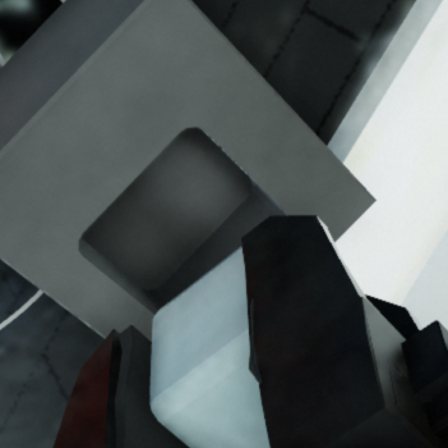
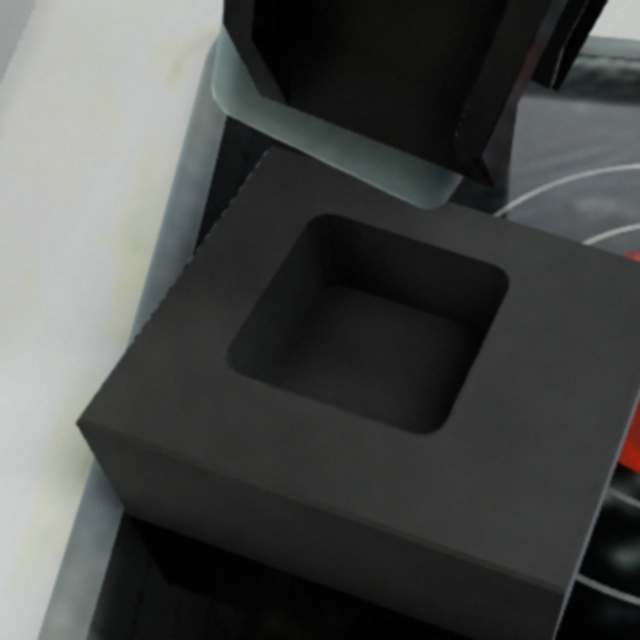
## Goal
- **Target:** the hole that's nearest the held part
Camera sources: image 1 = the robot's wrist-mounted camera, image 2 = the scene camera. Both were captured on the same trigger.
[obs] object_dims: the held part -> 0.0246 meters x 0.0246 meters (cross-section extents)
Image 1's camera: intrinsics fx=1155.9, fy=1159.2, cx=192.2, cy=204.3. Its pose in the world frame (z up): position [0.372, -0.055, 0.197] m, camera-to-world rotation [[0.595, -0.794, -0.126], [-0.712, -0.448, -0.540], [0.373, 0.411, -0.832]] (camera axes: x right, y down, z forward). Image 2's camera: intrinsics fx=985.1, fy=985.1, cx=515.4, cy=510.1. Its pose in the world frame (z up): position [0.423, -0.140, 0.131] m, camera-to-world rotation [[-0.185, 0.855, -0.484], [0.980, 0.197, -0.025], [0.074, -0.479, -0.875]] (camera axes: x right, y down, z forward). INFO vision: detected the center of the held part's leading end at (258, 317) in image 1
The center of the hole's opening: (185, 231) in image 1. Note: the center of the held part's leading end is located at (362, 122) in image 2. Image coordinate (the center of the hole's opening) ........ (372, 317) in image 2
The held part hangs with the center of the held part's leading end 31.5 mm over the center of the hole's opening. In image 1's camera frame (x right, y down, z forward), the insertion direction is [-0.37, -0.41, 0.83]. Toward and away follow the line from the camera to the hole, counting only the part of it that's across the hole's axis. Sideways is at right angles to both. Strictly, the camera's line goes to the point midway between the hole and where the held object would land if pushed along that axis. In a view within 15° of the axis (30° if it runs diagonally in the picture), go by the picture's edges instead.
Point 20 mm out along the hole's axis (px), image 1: (230, 284)
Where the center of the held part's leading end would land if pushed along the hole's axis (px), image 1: (183, 229)
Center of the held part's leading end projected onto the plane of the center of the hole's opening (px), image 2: (377, 319)
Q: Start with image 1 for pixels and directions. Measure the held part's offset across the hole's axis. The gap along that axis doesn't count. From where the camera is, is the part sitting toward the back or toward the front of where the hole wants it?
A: front
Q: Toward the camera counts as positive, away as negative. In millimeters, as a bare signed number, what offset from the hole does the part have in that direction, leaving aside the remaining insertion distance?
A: 1
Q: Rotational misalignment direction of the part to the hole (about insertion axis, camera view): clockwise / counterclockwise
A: counterclockwise
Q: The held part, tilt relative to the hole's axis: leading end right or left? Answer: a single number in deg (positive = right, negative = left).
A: +20
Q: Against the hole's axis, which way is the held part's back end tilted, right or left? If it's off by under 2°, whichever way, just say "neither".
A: Left
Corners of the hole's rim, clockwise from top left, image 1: (192, 119), (292, 218), (179, 334), (70, 246)
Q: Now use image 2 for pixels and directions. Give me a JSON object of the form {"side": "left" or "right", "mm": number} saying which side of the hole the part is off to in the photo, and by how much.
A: {"side": "right", "mm": 1}
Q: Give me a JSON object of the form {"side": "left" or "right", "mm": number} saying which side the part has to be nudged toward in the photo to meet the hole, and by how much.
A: {"side": "left", "mm": 1}
